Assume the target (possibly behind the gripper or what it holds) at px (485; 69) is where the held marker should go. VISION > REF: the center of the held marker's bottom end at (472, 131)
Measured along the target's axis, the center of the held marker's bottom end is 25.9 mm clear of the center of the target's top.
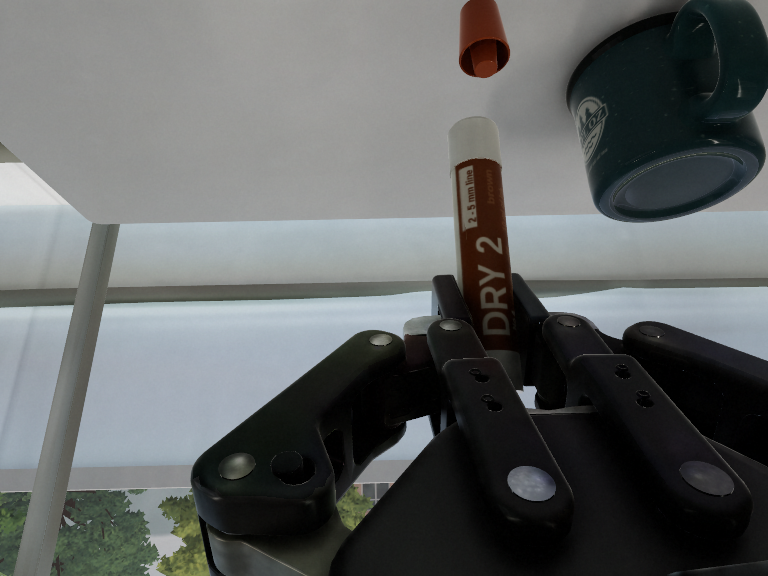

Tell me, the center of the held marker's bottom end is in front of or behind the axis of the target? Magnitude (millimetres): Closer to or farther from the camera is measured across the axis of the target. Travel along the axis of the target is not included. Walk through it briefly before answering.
Leading end at (472, 131), target at (485, 69)
Gap along the axis ≈ 25.9 mm
Pushed straight on, it lands at (466, 74)
Its miss has a component of 0.4 px away from the viewer
Scale that way ≈ 2.01 px/mm
Offset = 0.4 / 2.01 = 0.2 mm
Final answer: 0.2 mm behind
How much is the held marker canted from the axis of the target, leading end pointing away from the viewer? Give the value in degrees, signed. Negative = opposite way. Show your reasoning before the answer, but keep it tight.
If it were straight, the held marker would be seen about 52° from end-on
It's seen about 54° from end-on
Its tail end leans 54 - 52 = 2° away from the viewer, so its leading end points toward the viewer
Final answer: -2
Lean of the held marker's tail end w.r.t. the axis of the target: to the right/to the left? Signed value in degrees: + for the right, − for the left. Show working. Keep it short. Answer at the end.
Leading end at (472, 131)
50 mm back along its center line: (483, 263)
If it were straight, that would be at (486, 261)
The difference has a component of 3.0 px to the left
At about 3.23 px/mm, that's 3.0 / 3.23 = 0.9 mm
Its tail end leans asin(0.9 / 50) = 1° that way, so its leading end points to the right
Final answer: -1
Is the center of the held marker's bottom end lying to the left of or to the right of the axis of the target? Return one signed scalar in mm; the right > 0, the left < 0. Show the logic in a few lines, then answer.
Leading end at (472, 131), target at (485, 69)
Gap along the axis ≈ 25.9 mm
Pushed straight on, it lands at (466, 74)
Its miss has a component of 20.2 px to the left
Scale that way ≈ 2.8 px/mm
Offset = 20.2 / 2.8 = 7.2 mm
Final answer: -7.2
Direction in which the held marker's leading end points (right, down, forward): [-0.01, -0.94, 0.34]
